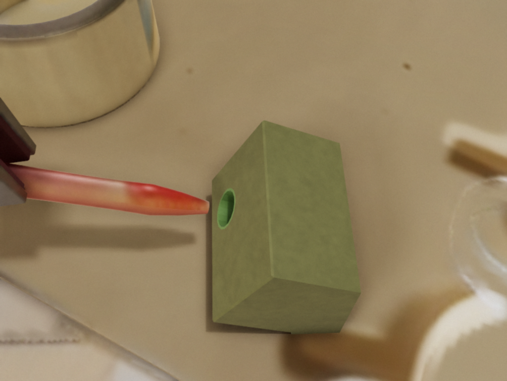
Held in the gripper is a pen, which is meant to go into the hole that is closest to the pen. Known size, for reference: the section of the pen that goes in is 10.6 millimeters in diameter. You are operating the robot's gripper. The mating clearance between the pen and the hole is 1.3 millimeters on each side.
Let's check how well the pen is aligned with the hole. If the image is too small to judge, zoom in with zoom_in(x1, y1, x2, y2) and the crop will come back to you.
zoom_in(100, 110, 290, 300)
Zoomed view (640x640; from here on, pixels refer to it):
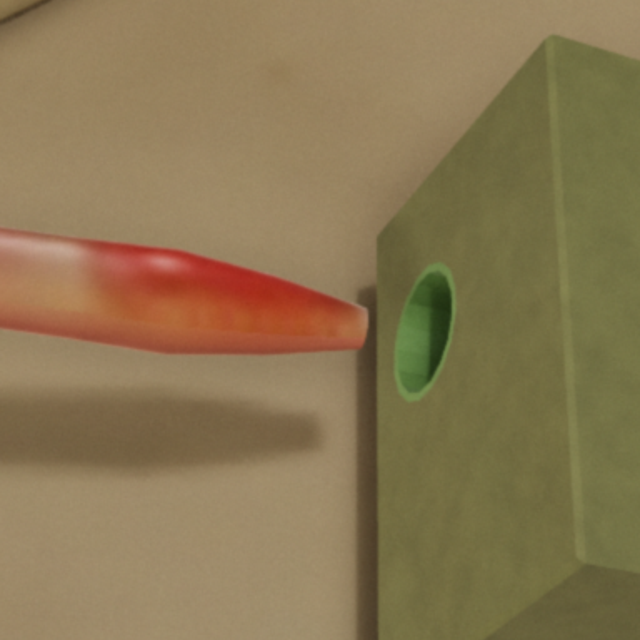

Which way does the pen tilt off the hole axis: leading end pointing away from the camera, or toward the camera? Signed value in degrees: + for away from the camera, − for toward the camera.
-6.9

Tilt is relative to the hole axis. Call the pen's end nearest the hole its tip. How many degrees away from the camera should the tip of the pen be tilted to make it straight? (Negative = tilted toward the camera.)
6.9°

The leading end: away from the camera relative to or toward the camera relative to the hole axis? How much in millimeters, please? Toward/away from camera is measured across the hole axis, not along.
toward, 2.8 mm

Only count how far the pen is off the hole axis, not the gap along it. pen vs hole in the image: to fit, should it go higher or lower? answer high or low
high

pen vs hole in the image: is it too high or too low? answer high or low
low
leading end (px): [362, 328]
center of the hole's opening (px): [424, 331]
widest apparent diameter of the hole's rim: 126 px
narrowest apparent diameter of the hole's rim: 48 px
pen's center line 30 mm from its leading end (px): [69, 287]
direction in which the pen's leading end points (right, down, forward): [0.94, 0.14, 0.31]
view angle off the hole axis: 67.4 degrees
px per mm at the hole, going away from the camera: 3.6
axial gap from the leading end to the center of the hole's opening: 8.0 mm
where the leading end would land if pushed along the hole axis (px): [431, 344]
